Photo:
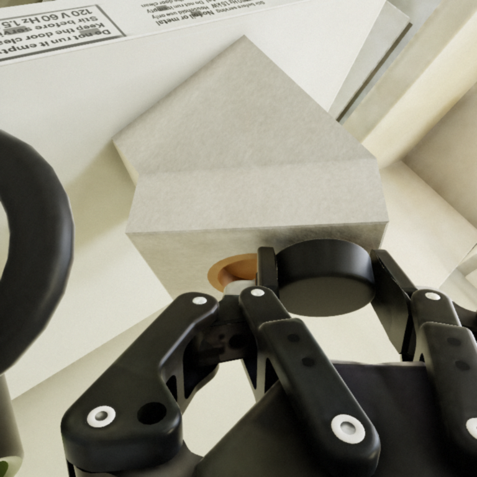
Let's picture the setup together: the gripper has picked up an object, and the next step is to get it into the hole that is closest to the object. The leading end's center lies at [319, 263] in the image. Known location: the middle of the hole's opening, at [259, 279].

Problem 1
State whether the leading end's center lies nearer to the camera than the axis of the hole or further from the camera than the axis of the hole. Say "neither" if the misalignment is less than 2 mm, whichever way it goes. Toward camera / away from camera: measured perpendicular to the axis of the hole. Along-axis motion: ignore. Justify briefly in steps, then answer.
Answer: Leading end at [319, 263], hole at [259, 279]
Gap along the axis ≈ 5.0 mm
Pushed straight in, it lands at [318, 253]
Its miss has a component of 25.0 px nearer to the camera
Scale that way ≈ 0.98 px/mm
Offset = 25.0 / 0.98 = 25.5 mm
Answer: nearer

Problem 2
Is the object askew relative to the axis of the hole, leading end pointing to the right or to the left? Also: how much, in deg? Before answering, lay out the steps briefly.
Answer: Leading end at [319, 263]
10 mm back along its center line: [321, 283]
If it were straight, that would be at [321, 283]
The difference has a component of 0.2 px to the right
At about 2.38 px/mm, that's 0.2 / 2.38 = 0.1 mm
Its back end leans asin(0.1 / 10) = 1° that way, so its leading end points to the left
Answer: left, 1 deg

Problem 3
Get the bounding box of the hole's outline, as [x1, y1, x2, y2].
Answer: [217, 258, 302, 296]

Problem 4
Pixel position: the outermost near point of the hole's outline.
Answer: [256, 258]

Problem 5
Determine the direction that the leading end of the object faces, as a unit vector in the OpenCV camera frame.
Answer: [0.04, -0.83, 0.55]
